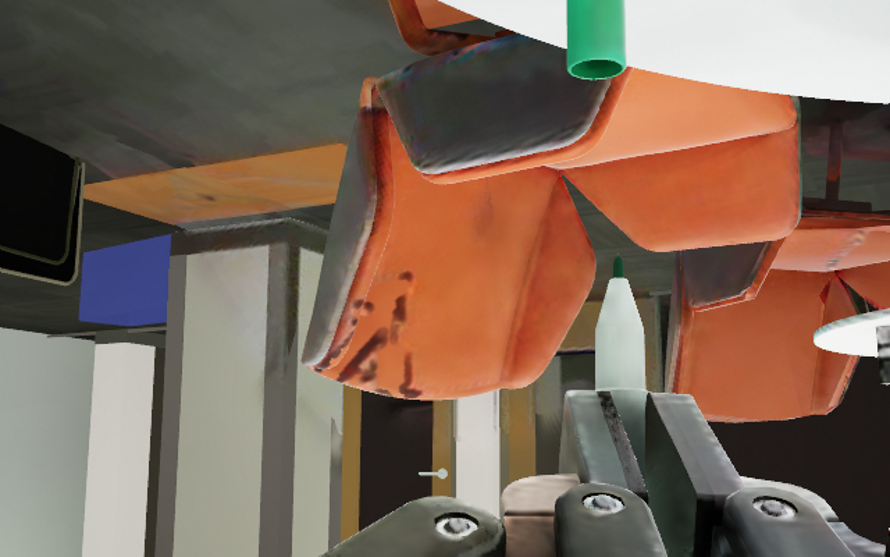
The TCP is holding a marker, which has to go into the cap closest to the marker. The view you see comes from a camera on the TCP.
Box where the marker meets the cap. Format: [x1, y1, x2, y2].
[350, 30, 780, 460]
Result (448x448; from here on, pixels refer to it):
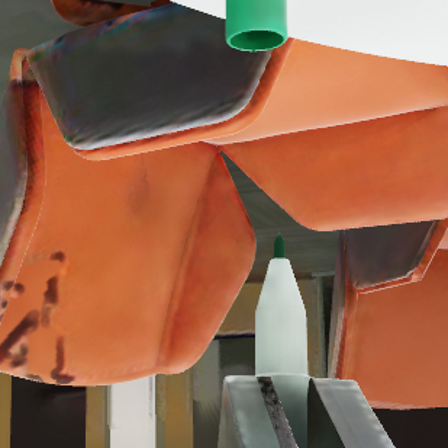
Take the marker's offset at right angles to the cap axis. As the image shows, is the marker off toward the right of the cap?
Yes
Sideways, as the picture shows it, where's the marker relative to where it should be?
Too far right
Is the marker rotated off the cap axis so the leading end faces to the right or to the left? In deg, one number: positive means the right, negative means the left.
0
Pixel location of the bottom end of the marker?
[279, 231]
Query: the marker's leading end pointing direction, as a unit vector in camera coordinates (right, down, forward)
[0.02, -0.97, 0.24]
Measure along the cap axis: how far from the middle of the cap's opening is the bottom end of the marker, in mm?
34 mm
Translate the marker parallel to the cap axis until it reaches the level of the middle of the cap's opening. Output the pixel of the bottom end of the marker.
[275, 40]
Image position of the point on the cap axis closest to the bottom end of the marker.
[259, 231]
